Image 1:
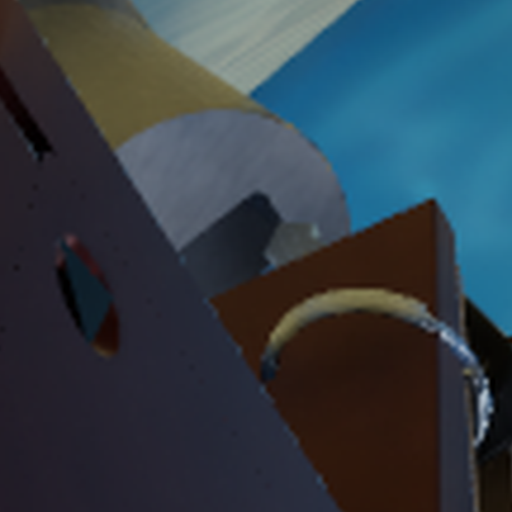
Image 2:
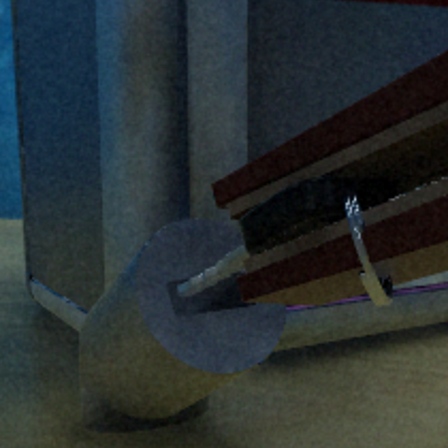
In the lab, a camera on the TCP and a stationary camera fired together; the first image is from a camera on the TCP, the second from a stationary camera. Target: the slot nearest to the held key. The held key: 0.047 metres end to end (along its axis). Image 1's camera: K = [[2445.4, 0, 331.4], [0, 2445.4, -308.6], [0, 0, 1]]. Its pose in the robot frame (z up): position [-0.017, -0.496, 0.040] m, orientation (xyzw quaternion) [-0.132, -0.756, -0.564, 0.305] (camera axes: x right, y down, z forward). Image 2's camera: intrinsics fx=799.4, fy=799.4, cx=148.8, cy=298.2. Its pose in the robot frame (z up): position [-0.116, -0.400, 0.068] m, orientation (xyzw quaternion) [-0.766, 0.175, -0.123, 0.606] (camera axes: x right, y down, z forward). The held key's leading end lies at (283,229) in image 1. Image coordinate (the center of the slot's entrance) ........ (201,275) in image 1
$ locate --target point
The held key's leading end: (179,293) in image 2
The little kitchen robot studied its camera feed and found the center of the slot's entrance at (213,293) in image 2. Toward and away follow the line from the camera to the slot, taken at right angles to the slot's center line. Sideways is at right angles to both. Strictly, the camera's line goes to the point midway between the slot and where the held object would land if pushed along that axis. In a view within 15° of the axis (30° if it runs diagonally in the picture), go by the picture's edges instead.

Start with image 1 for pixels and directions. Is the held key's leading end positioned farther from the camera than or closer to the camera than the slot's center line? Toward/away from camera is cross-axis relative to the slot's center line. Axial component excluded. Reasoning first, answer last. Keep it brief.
Image 1: leading end at (283,229), slot at (201,275)
Image 2: leading end at (179,293), slot at (213,293)
Let g be the gap along the axis, d the offset away from image 1's camera, and s the offset downward in image 1
s ≈ -7.6 mm
In image 1 it looks 3.1 mm out along the axis: 0.52 g + 0.85 d + 0.03 s = 3.1
In image 2 it looks -3.7 mm across the axis (down is positive): -0.98 d + 0.2 s = -3.7
Solving: g = 2.8 mm, d = 2.2 mm
Answer: Farther

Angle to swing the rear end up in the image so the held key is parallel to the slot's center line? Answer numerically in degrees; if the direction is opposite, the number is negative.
+10

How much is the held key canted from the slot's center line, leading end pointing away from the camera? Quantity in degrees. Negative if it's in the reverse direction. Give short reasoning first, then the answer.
Leading end at (283,229)
10 mm back along its center line: (311,276)
If it were straight, that would be at (334,268)
The difference has a component of 11.8 px closer to the camera
At about 9.95 px/mm, that's 11.8 / 9.95 = 1.2 mm
Its rear end leans asin(1.2 / 10) = 7° that way, so its leading end points farther from the camera
Answer: +7

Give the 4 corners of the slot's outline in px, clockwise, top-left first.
(103,309), (261,185), (295,243), (140,366)

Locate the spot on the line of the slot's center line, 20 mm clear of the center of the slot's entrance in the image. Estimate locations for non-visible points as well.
(299,360)

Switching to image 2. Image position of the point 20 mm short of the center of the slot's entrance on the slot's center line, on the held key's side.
(264,249)

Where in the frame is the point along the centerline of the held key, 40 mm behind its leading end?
(346,203)

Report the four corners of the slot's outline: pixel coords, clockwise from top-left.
(165,281), (249,270), (259,304), (175,317)

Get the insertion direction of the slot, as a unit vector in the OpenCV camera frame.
[-0.34, 0.34, 0.87]

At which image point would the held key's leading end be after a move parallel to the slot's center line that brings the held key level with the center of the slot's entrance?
(174,298)

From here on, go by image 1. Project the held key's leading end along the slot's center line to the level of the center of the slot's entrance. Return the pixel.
(271,220)
